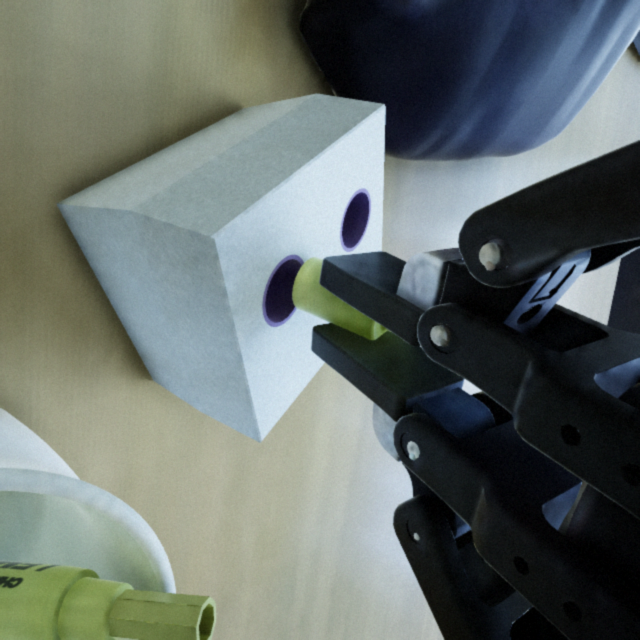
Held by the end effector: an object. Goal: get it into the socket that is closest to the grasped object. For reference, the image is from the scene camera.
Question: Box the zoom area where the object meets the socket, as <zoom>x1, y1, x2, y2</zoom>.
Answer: <zoom>240, 200, 390, 350</zoom>
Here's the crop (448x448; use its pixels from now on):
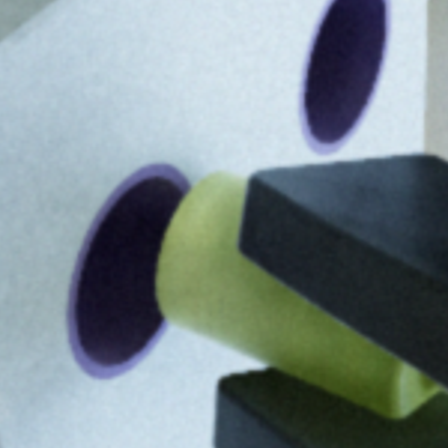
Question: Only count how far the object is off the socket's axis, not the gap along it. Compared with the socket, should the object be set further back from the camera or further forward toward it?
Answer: Further forward
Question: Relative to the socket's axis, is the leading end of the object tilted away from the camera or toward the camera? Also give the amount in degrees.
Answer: 0 degrees
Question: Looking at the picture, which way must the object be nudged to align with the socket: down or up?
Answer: Down
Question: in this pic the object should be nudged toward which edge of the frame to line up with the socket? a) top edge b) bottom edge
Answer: b
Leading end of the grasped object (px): (202, 249)
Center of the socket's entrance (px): (135, 272)
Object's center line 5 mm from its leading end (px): (245, 264)
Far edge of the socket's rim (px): (179, 286)
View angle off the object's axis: 62 degrees
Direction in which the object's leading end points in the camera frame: [-0.84, -0.33, 0.43]
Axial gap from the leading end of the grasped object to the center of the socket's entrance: 3 mm
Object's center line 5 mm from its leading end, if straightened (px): (246, 264)
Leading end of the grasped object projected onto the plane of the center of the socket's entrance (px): (172, 239)
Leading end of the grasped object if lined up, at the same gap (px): (165, 283)
